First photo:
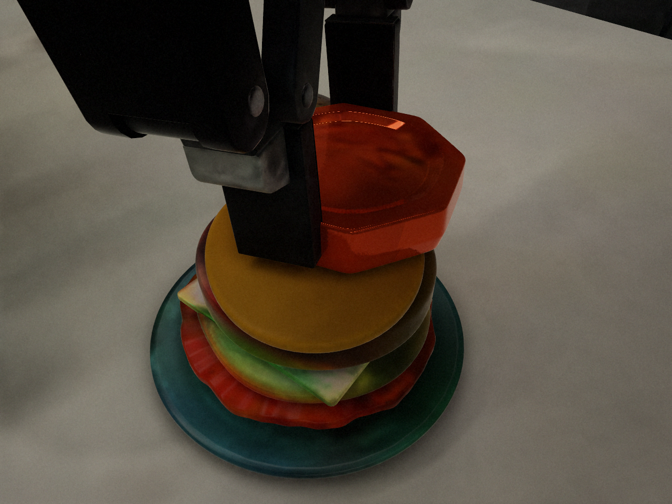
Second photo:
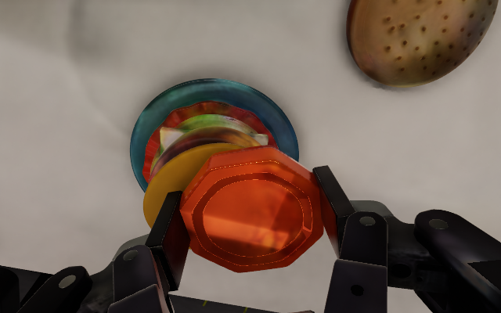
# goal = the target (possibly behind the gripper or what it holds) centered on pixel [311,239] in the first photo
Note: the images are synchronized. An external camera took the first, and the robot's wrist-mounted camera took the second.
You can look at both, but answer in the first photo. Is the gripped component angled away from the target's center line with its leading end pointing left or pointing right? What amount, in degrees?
0 deg

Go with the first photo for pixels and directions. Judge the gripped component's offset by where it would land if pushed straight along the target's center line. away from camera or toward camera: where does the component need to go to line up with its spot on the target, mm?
toward camera, 18.0 mm
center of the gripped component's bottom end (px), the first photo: [346, 198]
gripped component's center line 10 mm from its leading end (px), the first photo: [347, 170]
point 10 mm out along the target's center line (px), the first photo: [310, 210]
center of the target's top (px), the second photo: [209, 203]
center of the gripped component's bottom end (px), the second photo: [252, 202]
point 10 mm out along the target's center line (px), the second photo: [207, 217]
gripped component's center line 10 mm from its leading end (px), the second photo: [252, 216]
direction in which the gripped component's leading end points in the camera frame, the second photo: [-0.03, -0.48, 0.88]
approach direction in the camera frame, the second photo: [-0.03, -0.49, 0.87]
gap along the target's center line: 0.6 mm
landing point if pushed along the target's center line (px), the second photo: [252, 201]
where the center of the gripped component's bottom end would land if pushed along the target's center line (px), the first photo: [346, 200]

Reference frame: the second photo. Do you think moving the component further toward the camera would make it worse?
Yes

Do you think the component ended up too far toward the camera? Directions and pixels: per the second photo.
Yes
